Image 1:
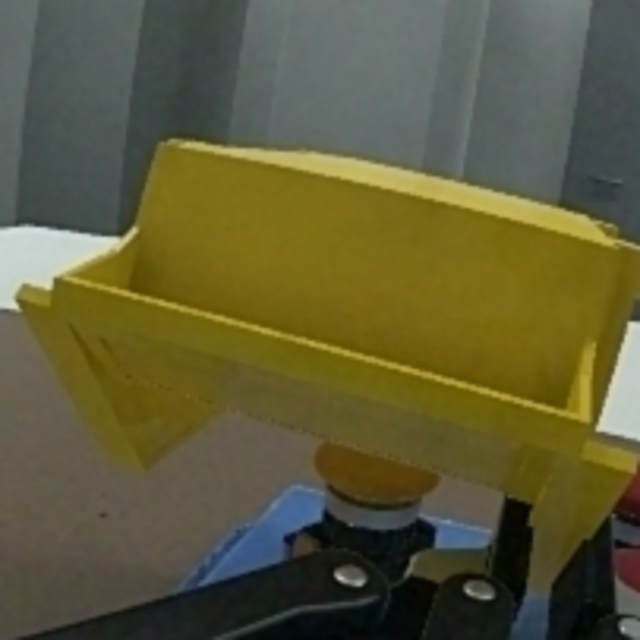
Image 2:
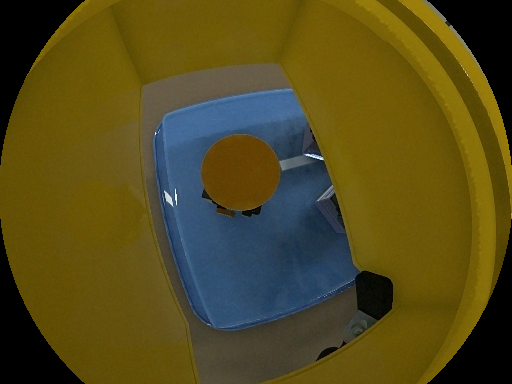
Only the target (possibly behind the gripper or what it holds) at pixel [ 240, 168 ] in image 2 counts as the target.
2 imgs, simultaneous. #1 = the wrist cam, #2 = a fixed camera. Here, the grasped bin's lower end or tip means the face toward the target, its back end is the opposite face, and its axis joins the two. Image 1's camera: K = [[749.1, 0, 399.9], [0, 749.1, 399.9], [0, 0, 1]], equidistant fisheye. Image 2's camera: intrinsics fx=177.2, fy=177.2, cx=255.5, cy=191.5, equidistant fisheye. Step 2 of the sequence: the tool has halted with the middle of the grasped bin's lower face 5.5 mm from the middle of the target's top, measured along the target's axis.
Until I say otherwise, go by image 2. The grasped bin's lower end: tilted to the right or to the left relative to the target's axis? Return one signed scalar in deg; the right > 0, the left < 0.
-4
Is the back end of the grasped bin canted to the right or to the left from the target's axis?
right
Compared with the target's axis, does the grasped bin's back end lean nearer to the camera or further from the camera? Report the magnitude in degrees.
1° further
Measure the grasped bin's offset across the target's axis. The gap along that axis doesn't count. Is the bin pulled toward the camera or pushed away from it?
pushed
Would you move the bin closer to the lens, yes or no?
Yes
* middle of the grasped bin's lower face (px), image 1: [382, 430]
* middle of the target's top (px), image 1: [379, 454]
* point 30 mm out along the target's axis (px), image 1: [393, 359]
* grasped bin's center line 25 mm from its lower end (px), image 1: [400, 354]
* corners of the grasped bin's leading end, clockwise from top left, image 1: [103, 460], [294, 338], [555, 410], [548, 600]
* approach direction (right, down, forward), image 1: [-0.15, 0.94, 0.31]
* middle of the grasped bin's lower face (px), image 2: [235, 153]
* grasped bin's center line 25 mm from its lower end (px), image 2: [240, 123]
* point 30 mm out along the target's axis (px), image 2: [242, 139]
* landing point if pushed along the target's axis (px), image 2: [235, 157]
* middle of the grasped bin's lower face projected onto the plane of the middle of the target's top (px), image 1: [380, 446]
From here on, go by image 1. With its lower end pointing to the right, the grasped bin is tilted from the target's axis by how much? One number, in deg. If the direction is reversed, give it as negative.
-4
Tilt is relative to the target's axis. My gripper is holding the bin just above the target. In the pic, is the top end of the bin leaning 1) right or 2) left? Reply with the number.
1
